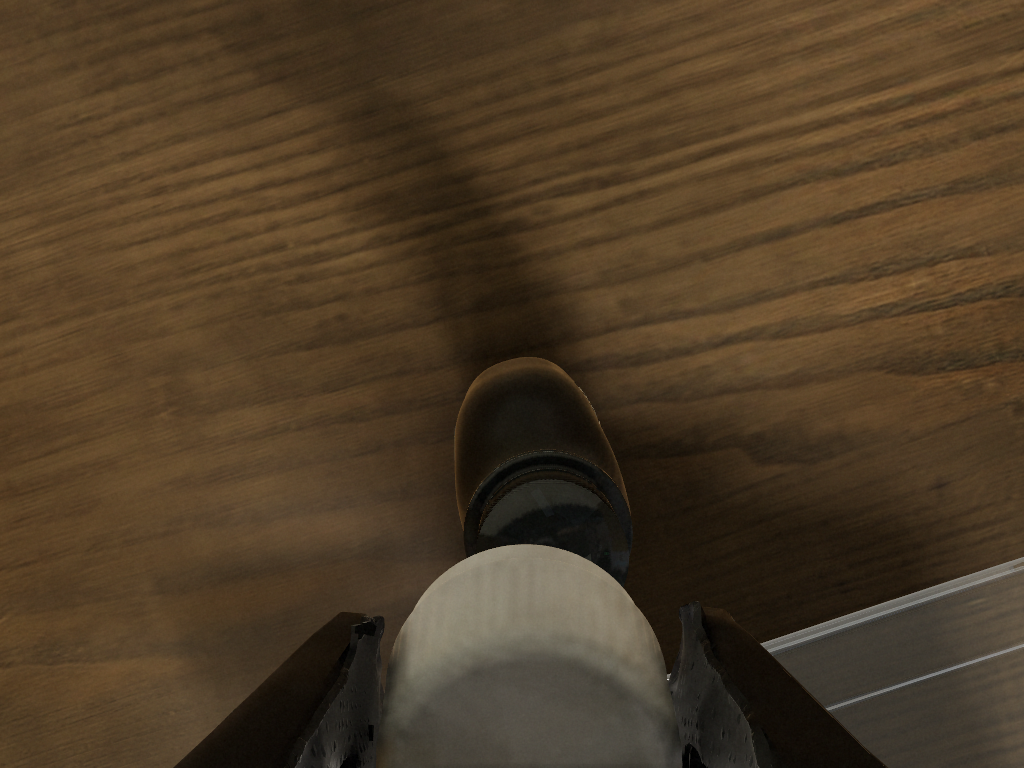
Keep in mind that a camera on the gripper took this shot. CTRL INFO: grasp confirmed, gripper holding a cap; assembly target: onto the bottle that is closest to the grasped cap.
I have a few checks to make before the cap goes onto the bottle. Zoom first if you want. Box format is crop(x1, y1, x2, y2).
crop(230, 308, 690, 768)
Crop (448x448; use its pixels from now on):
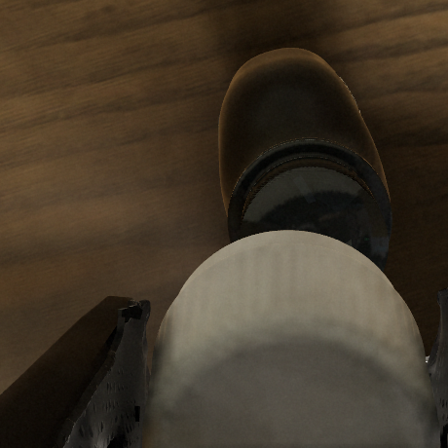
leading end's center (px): [287, 340]
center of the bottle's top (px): [313, 245]
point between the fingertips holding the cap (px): [288, 336]
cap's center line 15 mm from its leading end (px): [290, 417]
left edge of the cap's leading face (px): [168, 350]
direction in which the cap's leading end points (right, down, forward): [0.00, -0.22, 0.98]
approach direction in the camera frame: [0.00, -0.08, 1.00]
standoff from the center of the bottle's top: 33.4 mm
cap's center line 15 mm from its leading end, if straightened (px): [289, 398]
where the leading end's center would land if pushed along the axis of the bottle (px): [284, 257]
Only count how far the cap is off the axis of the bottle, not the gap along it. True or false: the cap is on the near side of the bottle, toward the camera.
False
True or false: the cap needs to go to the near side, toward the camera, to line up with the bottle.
True
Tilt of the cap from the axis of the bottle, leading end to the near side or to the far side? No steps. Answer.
near side
